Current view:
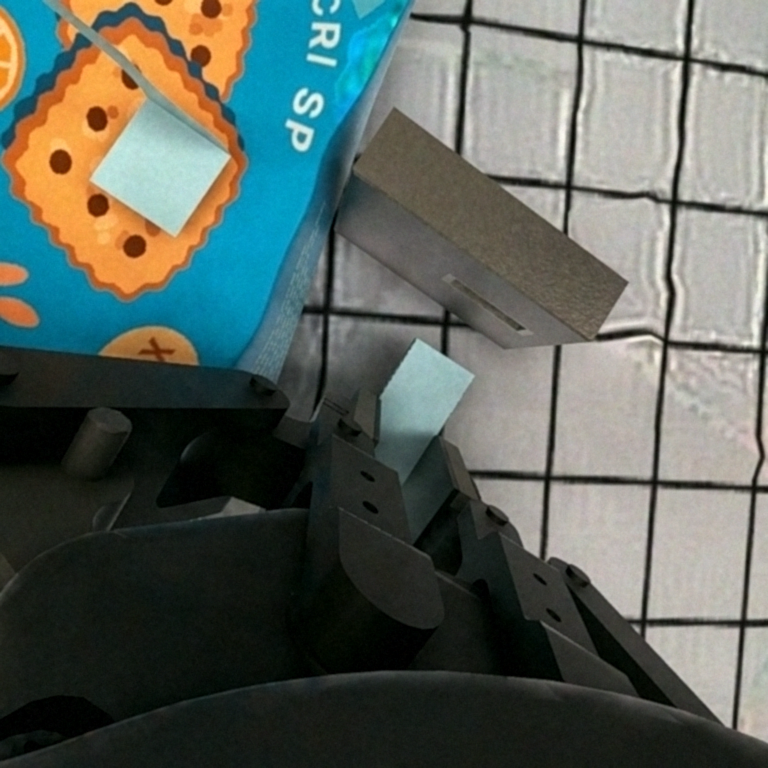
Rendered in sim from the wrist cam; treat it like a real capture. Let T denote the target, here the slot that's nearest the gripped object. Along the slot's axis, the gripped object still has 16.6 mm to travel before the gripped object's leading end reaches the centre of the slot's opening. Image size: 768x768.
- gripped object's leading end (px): (445, 356)
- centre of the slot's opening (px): (487, 305)
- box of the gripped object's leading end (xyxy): [414, 337, 475, 375]
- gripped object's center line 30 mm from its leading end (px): (386, 449)
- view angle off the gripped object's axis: 87°
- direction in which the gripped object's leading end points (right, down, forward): [0.53, -0.84, -0.04]
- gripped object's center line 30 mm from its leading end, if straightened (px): (385, 449)
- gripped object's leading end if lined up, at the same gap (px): (453, 358)
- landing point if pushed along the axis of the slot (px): (477, 306)
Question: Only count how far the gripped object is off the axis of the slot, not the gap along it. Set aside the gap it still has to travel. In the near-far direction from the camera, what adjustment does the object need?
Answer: Move it nearer the camera.
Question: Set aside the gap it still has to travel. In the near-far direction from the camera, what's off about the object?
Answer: It's too far from the camera.
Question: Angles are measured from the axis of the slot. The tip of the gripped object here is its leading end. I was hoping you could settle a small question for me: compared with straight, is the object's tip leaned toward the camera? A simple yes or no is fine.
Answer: Yes
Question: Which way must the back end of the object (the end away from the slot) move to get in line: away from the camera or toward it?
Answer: Toward it
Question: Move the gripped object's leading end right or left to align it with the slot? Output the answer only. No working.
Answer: right
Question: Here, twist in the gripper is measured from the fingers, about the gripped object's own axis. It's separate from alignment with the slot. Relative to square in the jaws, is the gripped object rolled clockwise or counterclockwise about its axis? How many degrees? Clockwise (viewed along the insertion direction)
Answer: clockwise, 2°
